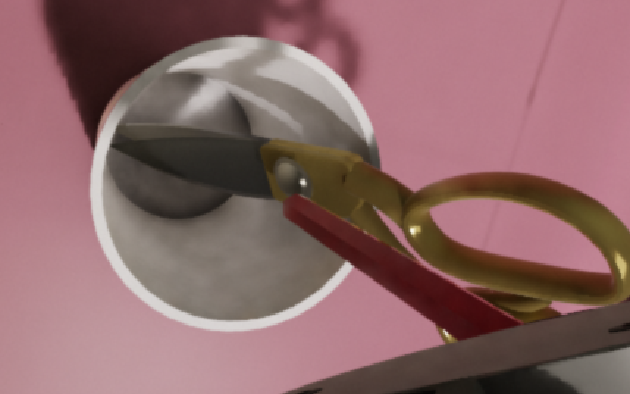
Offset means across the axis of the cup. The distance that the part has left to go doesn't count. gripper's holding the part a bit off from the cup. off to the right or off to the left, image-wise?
to the right

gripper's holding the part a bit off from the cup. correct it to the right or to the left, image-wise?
to the left

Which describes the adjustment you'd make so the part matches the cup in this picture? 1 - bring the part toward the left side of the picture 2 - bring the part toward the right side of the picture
1

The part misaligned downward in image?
Yes

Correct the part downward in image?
No

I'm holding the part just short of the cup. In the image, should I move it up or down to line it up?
up
